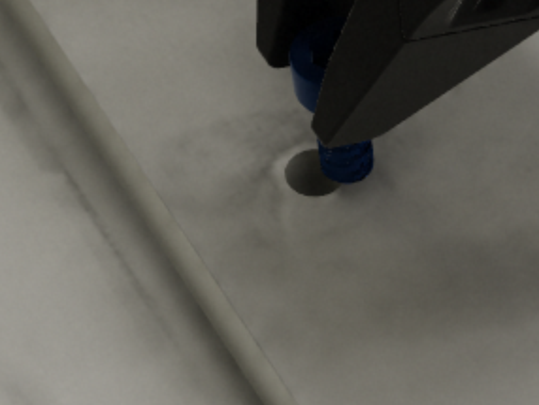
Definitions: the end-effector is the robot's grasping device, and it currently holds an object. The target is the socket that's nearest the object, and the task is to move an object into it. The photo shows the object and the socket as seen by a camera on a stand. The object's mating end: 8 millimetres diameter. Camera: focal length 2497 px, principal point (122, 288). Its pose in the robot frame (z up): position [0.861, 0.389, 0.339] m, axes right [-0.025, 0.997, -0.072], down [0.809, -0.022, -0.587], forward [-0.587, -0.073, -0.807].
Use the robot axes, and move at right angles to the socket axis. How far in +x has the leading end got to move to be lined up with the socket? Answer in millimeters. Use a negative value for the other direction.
0.4

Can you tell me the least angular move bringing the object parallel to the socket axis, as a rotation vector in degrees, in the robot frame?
[-4, -4, 0]

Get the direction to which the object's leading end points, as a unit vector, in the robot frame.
[-0.06, 0.07, -1.00]

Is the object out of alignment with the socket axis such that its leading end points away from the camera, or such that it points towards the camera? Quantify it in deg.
4° away

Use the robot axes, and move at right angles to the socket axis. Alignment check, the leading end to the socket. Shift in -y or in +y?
-y

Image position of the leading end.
(347, 163)

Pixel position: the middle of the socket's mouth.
(314, 172)

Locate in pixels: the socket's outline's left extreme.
(285, 172)

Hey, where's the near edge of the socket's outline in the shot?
(315, 195)

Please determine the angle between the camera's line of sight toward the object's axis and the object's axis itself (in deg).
35

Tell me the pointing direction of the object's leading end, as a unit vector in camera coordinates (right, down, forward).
[0.14, 0.53, 0.84]

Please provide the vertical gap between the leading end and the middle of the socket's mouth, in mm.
1.4

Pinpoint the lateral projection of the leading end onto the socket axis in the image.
(314, 166)

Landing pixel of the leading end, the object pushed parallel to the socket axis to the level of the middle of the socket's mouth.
(347, 169)
